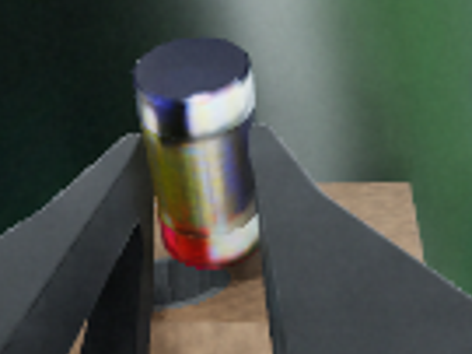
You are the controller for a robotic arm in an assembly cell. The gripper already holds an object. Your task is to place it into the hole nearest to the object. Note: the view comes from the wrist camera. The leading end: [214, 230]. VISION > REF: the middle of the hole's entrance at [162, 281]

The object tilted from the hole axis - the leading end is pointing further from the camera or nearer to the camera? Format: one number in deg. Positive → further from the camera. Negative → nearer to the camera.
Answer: 25

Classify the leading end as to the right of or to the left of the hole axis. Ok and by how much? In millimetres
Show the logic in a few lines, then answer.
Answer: Leading end at [214, 230], hole at [162, 281]
Gap along the axis ≈ 7.9 mm
Pushed straight in, it lands at [218, 275]
Its miss has a component of 56.7 px to the right
Scale that way ≈ 5.73 px/mm
Offset = 56.7 / 5.73 = 9.9 mm
Final answer: right, 9.9 mm
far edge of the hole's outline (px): [162, 261]
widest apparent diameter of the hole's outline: 113 px
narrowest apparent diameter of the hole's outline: 43 px
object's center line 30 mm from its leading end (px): [193, 86]
